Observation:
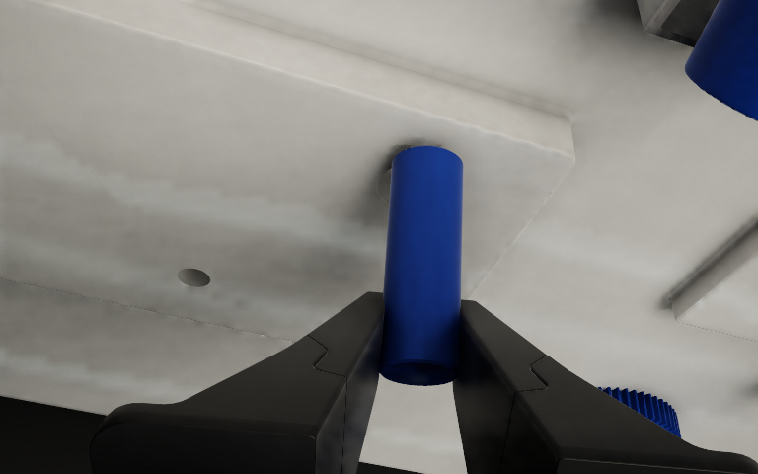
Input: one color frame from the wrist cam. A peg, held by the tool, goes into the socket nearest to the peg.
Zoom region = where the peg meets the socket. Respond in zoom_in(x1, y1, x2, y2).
zoom_in(260, 24, 710, 474)
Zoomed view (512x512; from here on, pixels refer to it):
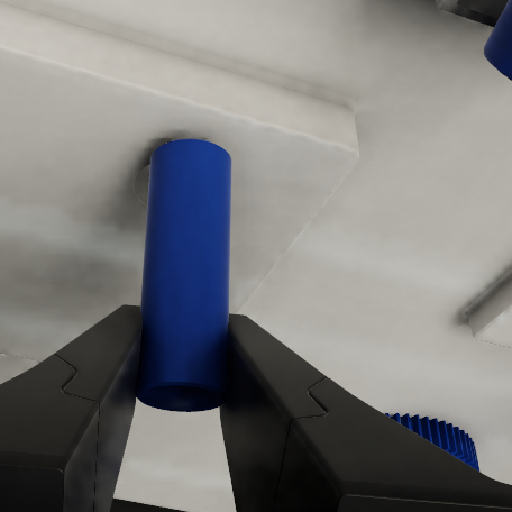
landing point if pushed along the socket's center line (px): [191, 151]
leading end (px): [191, 159]
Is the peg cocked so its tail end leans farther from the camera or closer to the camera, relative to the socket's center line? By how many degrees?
farther, 11°
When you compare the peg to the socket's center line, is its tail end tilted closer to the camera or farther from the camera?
farther
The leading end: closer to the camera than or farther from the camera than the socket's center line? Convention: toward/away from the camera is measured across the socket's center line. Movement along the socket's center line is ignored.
closer
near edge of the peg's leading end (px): [191, 137]
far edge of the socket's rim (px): [174, 213]
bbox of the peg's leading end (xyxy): [150, 137, 231, 180]
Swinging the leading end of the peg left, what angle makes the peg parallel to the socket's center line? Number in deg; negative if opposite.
+1
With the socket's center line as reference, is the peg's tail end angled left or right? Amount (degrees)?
left, 1°
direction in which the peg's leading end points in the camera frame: [0.06, -0.89, 0.45]
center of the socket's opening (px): [174, 187]
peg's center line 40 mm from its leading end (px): [182, 350]
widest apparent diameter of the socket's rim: 81 px
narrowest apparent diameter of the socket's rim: 53 px
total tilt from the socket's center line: 11°
